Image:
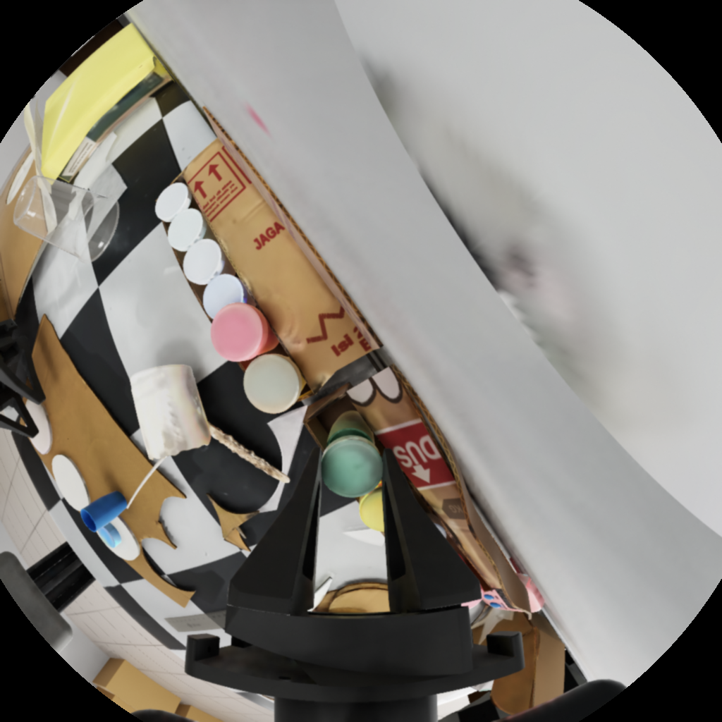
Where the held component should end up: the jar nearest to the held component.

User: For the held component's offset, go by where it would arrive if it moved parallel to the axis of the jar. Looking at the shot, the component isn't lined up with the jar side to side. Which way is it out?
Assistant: Right
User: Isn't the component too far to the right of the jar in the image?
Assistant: Yes
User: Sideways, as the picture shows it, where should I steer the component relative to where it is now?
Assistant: Further left
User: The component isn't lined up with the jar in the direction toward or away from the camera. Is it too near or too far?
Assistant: Too far
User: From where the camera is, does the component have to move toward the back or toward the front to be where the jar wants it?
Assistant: front
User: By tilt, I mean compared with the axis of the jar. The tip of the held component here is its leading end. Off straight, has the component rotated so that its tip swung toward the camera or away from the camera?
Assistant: Away from the camera
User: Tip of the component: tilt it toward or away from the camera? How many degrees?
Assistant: Toward, 4.6°
